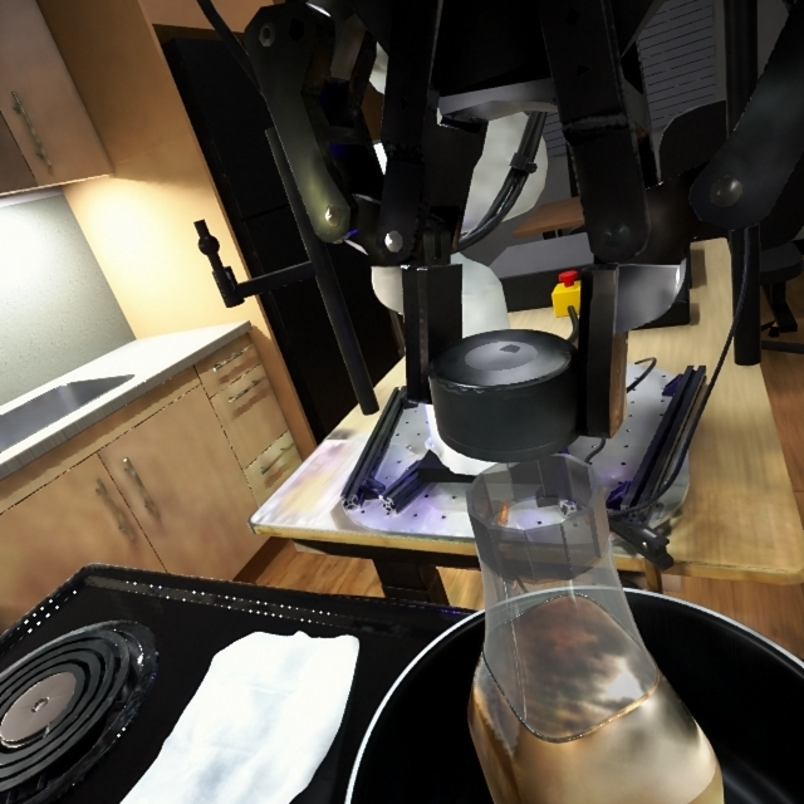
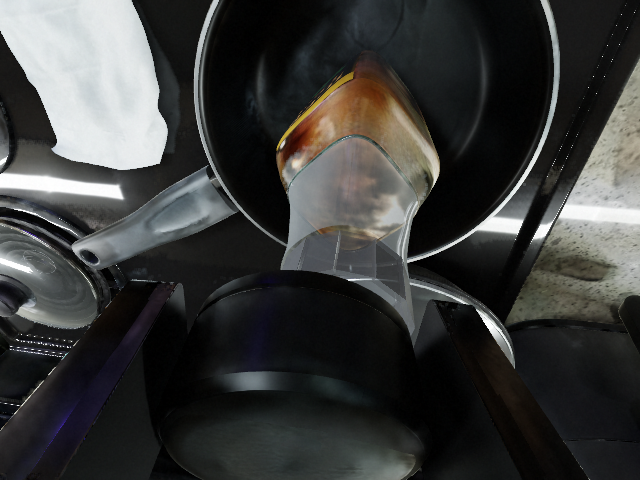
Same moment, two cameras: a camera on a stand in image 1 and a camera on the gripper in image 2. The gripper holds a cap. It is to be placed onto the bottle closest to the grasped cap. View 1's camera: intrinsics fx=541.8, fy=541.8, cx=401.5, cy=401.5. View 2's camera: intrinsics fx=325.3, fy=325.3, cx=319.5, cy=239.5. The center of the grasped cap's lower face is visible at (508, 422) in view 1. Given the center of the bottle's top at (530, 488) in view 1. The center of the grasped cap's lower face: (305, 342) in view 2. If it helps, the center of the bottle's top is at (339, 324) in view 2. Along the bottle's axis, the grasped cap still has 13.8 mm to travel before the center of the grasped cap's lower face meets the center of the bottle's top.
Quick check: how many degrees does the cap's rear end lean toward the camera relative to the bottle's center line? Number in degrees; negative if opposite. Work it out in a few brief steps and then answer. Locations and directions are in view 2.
If it were straight, the cap would be seen about 54° from end-on
It's seen about 53° from end-on
Its rear end leans 54 - 53 = 1° toward the camera, so its leading end points away from the camera
So: 1

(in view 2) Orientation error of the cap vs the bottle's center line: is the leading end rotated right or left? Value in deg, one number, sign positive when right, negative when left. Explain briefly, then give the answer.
Leading end at (305, 342)
10 mm back along its center line: (301, 394)
If it were straight, that would be at (294, 393)
The difference has a component of 6.7 px right
At about 6.11 px/mm, that's 6.7 / 6.11 = 1.1 mm
Its rear end leans asin(1.1 / 10) = 6° that way, so its leading end points left
So: -6

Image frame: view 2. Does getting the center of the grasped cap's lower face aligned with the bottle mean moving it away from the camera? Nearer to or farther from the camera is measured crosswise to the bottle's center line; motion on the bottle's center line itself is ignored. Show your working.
View 2: leading end at (305, 342), bottle at (339, 324)
View 1: leading end at (508, 422), bottle at (530, 488)
Let g be the gap along the axis, d the offset away from view 2's camera, and s the offset to the right in view 2
s ≈ -6.5 mm
In view 2 it looks 4.1 mm out along the axis: 0.77 g + 0.64 d + 0.03 s = 4.1
In view 1 it looks 18.0 mm out along the axis: 0.82 g - 0.53 d - 0.23 s = 18.0
Solving: g = 13.8 mm, d = -9.8 mm
So: yes

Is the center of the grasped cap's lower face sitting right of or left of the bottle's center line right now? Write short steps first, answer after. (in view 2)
Leading end at (305, 342), bottle at (339, 324)
Gap along the axis ≈ 13.8 mm
Pushed straight on, it lands at (316, 291)
Its miss has a component of 28.4 px left
Scale that way ≈ 4.34 px/mm
Offset = 28.4 / 4.34 = 6.5 mm
So: left
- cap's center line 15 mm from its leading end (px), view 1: (503, 371)
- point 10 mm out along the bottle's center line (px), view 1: (523, 455)
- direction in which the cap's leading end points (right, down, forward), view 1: [0.17, 0.88, 0.44]
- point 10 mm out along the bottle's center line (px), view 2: (335, 361)
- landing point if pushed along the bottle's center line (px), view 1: (518, 465)
